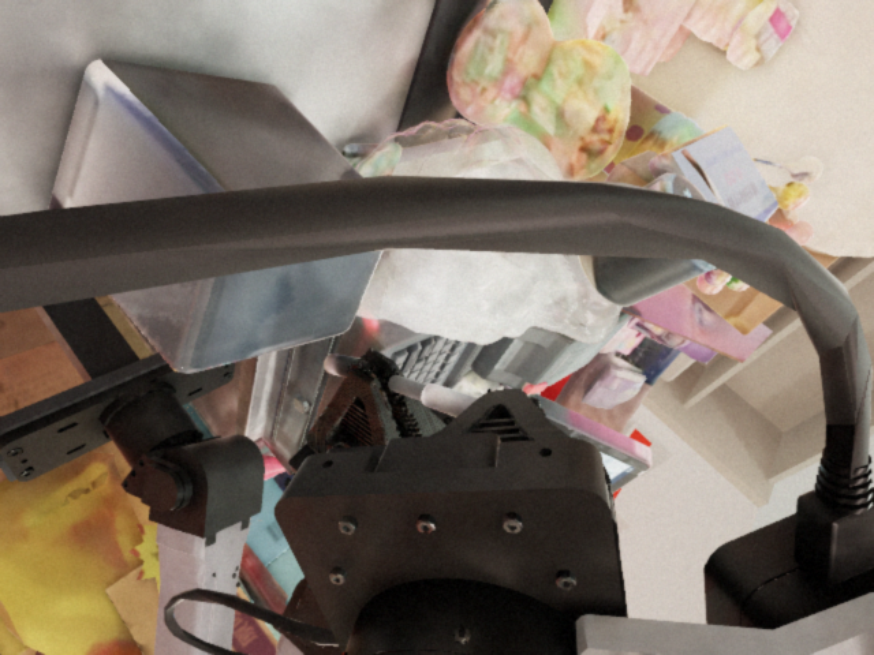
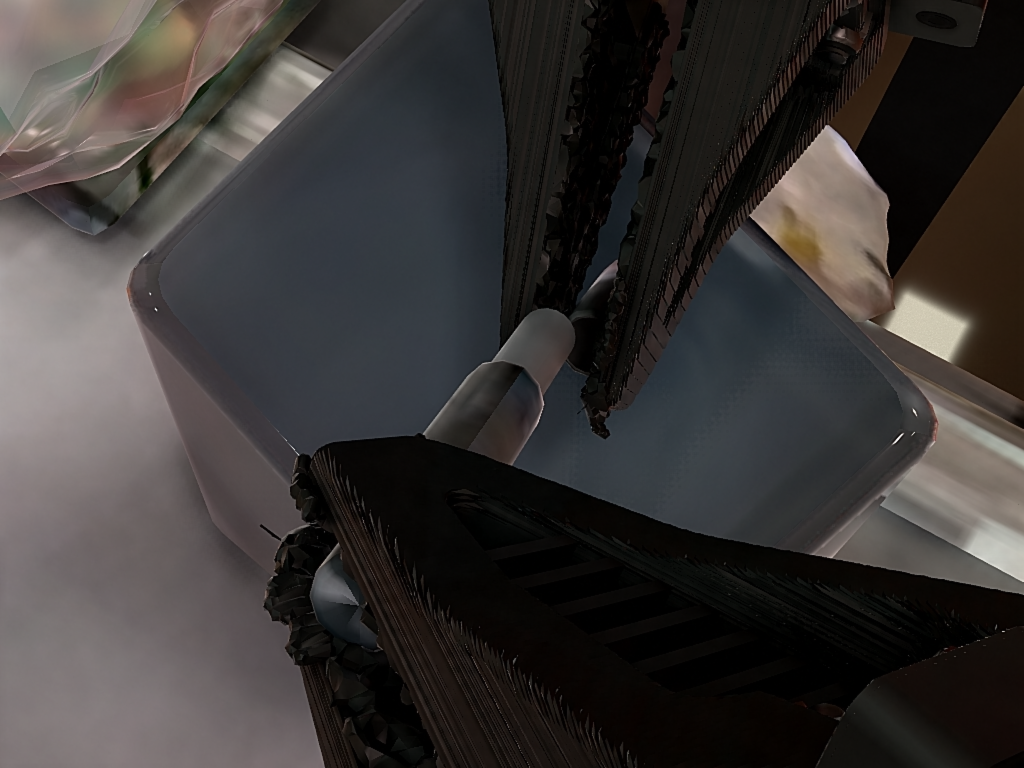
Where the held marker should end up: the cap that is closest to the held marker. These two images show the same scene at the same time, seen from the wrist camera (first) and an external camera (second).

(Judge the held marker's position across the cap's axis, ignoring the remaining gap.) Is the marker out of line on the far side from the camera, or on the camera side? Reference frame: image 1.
On the far side from the camera, 8 mm.
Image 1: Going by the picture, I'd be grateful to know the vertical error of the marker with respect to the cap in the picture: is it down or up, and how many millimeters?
Down, 3 mm
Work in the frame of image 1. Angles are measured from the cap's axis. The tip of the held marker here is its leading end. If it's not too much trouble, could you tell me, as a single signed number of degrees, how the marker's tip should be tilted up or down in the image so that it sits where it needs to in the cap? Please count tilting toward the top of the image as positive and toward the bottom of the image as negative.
-4°
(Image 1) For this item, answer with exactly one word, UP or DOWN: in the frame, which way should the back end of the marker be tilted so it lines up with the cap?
UP
